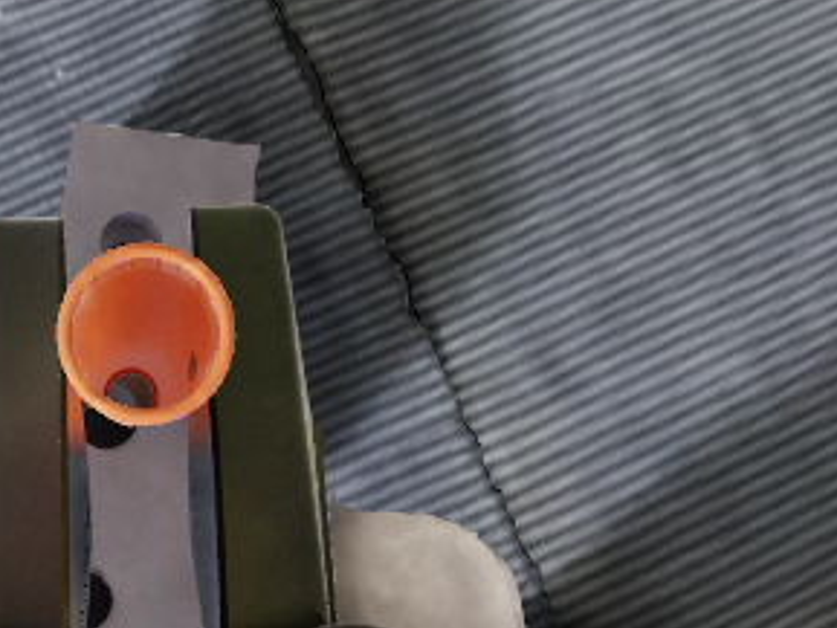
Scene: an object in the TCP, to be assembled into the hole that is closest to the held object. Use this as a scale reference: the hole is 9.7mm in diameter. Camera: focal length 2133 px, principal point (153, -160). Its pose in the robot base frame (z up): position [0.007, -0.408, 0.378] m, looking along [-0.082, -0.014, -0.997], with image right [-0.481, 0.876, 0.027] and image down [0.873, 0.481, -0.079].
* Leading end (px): (130, 397)
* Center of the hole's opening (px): (106, 415)
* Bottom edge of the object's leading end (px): (130, 425)
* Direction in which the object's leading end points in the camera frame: [-0.01, 0.26, 0.96]
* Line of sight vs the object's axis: 0.7°

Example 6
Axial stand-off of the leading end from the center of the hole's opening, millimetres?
Hard to tell from nearly end-on: roughly 0 to 5 mm. A look from the side would settle it.
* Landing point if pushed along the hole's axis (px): (130, 397)
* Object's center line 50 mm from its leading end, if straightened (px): (134, 350)

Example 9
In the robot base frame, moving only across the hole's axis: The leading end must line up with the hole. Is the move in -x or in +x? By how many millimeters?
+x, 4.0 mm

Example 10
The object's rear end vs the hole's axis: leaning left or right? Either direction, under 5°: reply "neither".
neither

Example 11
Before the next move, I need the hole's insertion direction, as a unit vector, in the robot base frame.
[0.25, 0.14, -0.96]

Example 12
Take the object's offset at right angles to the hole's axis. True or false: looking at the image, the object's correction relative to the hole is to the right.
False

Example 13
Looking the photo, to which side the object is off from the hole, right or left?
Right

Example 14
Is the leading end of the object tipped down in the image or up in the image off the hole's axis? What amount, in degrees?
Up, 6.0°

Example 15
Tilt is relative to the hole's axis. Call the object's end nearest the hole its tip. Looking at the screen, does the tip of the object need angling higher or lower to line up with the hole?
Lower

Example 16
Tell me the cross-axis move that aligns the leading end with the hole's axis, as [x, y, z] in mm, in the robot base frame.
[4.0, -2.0, 0.7]

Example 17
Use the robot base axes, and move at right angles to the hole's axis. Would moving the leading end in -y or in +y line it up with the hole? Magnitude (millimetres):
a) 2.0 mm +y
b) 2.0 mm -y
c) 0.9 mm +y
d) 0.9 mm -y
b

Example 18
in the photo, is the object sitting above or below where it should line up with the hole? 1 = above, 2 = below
1

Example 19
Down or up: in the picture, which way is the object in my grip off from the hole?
up
